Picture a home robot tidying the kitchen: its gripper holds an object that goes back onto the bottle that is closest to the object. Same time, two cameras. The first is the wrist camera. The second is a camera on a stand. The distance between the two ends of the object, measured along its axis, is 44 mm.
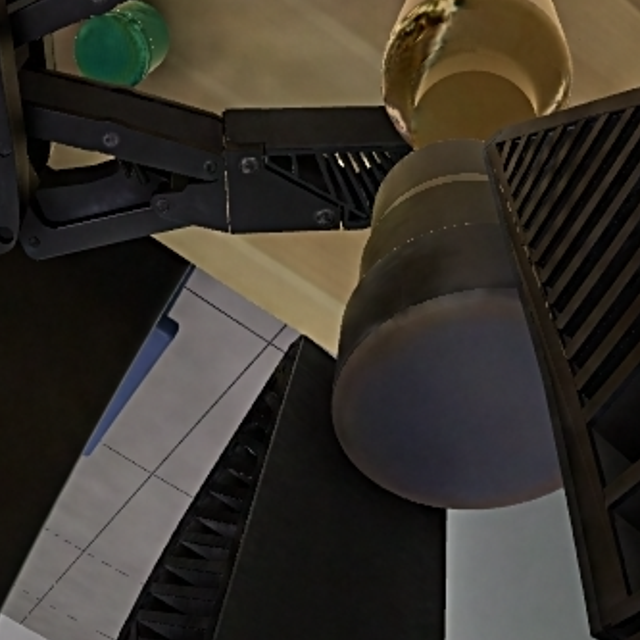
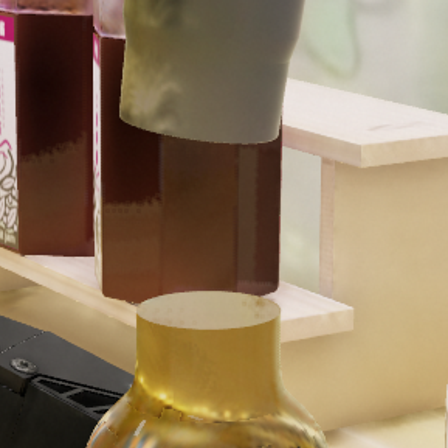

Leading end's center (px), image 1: [458, 216]
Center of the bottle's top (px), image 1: [474, 131]
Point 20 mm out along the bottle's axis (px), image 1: [471, 178]
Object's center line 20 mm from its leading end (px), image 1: [469, 286]
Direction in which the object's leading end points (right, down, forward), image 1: [-0.01, -0.51, 0.86]
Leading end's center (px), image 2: [198, 126]
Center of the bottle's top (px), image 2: [208, 309]
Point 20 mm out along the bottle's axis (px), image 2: [209, 194]
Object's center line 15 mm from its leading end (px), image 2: [210, 36]
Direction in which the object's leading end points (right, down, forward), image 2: [-0.13, 0.95, 0.29]
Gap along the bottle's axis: 32 mm
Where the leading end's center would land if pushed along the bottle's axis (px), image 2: [197, 309]
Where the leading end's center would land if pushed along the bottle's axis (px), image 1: [465, 134]

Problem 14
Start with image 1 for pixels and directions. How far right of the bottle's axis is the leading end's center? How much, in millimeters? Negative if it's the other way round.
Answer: -2

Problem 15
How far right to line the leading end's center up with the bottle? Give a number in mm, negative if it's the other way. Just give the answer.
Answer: 2

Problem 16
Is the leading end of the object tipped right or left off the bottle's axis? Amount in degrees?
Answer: Left, 7°

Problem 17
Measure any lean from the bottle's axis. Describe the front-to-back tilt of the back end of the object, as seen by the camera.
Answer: Leaning toward the camera

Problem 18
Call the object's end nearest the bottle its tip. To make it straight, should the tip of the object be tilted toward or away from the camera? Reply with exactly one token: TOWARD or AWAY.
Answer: TOWARD
